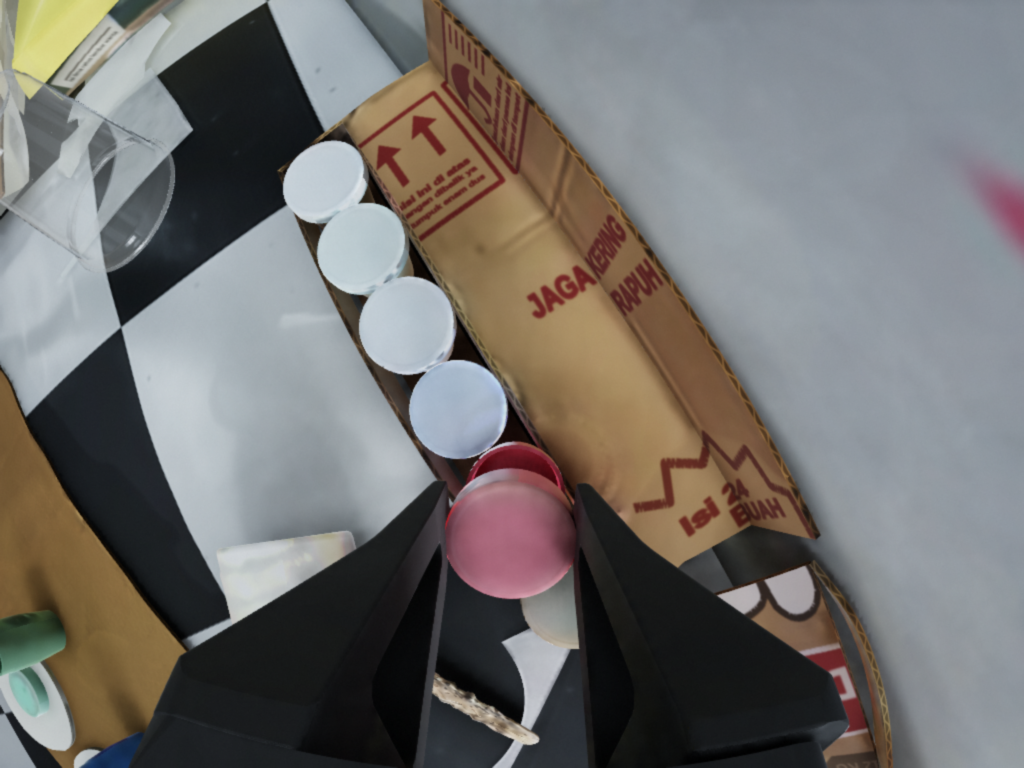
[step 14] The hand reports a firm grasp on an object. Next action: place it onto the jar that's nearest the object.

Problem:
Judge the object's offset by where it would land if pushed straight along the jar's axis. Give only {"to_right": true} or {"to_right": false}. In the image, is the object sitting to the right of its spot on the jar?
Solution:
{"to_right": false}
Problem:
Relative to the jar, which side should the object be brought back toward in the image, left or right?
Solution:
Right
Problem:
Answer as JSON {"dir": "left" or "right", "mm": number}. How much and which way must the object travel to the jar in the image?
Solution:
{"dir": "right", "mm": 0.8}
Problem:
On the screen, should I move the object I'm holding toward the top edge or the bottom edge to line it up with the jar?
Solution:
top
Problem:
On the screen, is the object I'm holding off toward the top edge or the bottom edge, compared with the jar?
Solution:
bottom
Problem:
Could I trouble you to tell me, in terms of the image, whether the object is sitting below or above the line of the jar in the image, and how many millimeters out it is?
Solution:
Below, 7.4 mm
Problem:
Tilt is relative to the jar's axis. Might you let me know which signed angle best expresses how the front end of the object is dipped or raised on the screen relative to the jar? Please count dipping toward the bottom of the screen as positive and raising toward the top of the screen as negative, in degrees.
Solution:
-14°
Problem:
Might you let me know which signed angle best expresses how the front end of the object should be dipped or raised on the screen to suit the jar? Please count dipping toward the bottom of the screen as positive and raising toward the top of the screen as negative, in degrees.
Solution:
+14°
